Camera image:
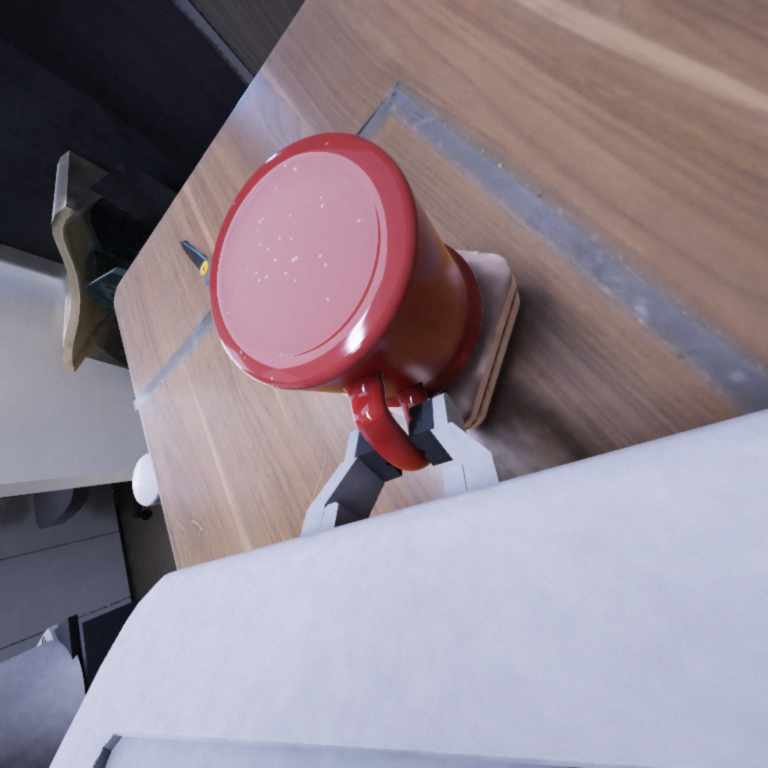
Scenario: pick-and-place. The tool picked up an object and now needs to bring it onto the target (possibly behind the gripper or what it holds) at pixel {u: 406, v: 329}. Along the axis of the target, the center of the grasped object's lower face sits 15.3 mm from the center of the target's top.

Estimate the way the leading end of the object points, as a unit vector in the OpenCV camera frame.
[0.43, 0.06, 0.90]
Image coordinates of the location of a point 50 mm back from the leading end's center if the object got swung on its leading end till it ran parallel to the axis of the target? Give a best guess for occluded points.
(338, 285)
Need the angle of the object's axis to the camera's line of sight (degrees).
28 deg
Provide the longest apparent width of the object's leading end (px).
175 px
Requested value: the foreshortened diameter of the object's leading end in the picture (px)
153 px
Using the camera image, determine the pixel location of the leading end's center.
(393, 321)
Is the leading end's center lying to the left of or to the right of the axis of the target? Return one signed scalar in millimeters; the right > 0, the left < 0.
-0.3
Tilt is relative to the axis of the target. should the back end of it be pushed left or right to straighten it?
left
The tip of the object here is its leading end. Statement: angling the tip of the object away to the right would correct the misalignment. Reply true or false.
true
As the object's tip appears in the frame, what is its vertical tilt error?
Tip tilted up
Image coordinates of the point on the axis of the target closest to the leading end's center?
(394, 321)
